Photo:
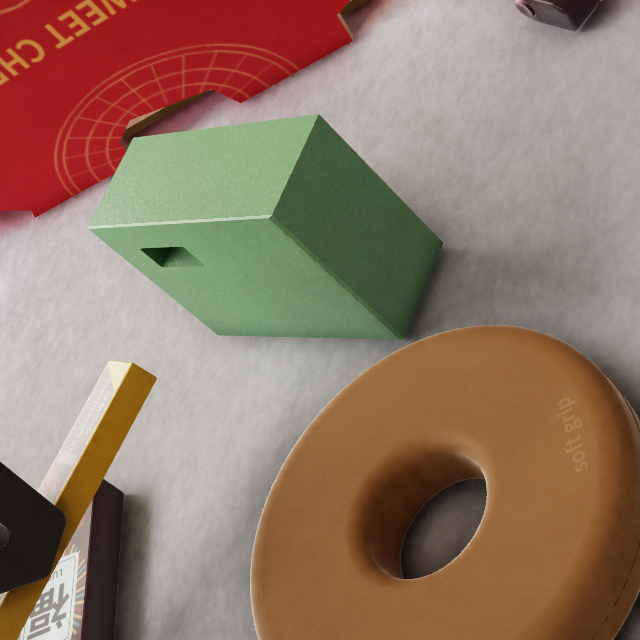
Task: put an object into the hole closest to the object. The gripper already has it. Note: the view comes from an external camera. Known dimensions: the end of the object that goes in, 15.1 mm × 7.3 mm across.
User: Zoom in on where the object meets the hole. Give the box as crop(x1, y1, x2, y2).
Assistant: crop(0, 200, 360, 560)
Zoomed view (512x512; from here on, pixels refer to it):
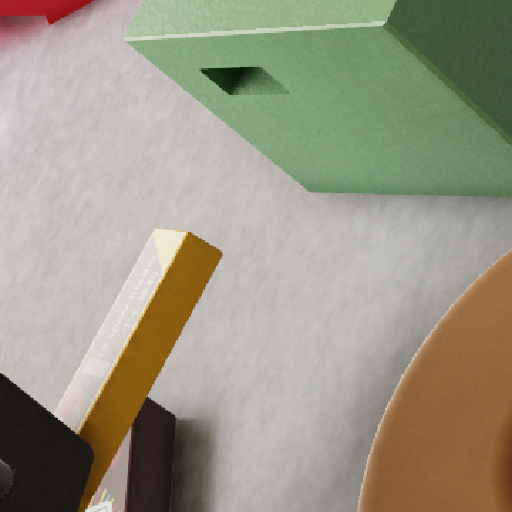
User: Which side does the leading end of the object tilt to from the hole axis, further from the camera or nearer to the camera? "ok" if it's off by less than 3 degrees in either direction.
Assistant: nearer
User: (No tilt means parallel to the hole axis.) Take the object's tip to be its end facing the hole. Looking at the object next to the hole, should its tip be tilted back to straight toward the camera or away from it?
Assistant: Its tip should be tilted back away from the camera.
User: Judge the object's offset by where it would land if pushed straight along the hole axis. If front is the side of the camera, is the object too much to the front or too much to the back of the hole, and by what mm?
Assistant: Too much to the back, 3 mm.
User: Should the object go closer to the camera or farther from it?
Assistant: Closer
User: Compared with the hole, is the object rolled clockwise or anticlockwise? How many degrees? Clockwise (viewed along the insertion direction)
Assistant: 14 degrees anticlockwise
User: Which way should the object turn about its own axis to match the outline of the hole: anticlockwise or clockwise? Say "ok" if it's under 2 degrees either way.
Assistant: clockwise
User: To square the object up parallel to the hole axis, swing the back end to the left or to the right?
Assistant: right
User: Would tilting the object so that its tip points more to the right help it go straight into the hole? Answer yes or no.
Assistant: no
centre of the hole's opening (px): [244, 81]
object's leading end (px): [189, 239]
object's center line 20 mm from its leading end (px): [130, 348]
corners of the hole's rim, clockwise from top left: [197, 68], [260, 66], [292, 93], [229, 95]
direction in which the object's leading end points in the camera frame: [0.44, -0.87, 0.23]
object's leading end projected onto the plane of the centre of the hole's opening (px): [258, 96]
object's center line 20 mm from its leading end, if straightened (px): [136, 348]
